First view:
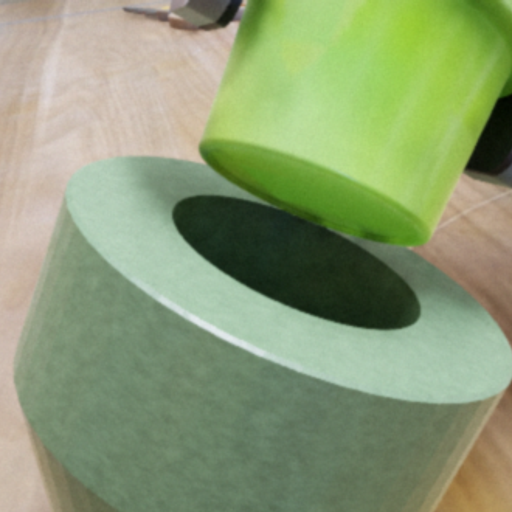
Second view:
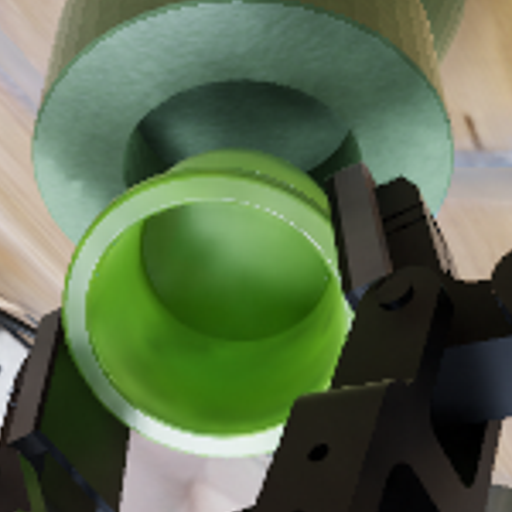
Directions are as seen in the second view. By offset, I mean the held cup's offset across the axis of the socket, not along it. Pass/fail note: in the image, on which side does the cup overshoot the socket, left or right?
Left
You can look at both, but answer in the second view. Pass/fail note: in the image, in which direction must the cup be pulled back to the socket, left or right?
Right
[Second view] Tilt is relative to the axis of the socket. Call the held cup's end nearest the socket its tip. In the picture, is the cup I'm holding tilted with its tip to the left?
No
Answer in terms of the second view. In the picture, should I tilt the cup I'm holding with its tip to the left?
Yes
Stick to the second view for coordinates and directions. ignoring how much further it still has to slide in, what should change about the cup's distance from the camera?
make it closer
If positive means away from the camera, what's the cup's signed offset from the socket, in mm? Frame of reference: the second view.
+8 mm
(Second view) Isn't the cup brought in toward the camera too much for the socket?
No
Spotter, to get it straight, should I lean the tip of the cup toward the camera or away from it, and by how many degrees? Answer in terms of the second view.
Toward the camera, 26.1°
